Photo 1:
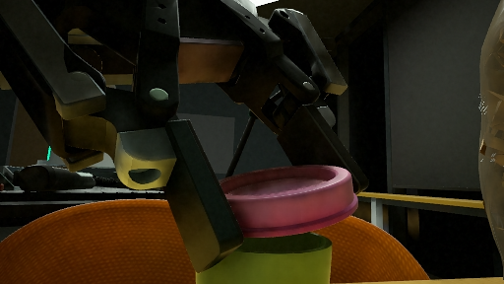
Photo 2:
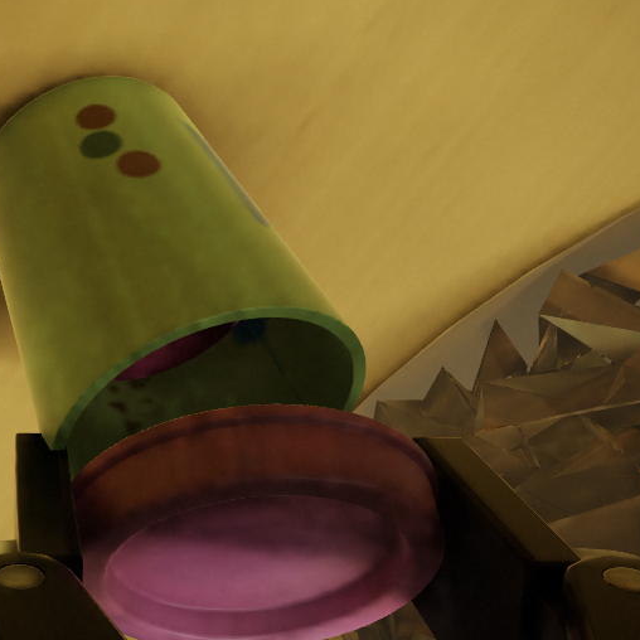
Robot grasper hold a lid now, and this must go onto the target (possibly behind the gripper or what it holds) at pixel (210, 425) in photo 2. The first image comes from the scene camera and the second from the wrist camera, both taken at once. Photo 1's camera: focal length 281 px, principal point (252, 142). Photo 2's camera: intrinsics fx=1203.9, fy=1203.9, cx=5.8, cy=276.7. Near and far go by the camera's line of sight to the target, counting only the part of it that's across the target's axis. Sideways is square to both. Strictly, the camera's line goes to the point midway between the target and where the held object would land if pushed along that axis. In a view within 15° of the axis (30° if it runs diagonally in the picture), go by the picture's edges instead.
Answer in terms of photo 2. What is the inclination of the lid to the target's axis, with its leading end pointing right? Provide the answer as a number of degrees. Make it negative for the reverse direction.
+15
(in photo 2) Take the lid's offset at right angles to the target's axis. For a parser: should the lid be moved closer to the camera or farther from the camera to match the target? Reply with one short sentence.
It should be moved closer to the camera.
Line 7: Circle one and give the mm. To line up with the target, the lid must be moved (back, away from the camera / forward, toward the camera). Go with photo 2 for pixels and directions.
Forward, toward the camera, 6.1 mm
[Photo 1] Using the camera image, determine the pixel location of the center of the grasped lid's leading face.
(278, 206)
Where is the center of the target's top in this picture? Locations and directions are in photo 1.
(263, 236)
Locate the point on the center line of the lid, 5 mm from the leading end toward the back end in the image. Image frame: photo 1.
(276, 191)
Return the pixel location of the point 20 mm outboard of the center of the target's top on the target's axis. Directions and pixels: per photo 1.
(265, 176)
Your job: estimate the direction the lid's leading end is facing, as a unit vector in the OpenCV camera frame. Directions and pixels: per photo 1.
[0.14, 0.99, 0.05]
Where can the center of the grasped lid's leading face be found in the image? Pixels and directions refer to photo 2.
(244, 510)
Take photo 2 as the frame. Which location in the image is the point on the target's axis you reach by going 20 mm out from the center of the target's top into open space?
(272, 551)
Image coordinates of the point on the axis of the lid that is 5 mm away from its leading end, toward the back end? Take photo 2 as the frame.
(250, 544)
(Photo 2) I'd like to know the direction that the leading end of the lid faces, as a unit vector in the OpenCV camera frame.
[-0.01, -0.75, 0.66]
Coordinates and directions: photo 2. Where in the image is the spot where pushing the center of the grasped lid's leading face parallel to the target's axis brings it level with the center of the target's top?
(215, 449)
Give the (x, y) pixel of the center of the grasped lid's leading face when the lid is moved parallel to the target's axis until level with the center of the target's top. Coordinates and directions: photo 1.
(278, 239)
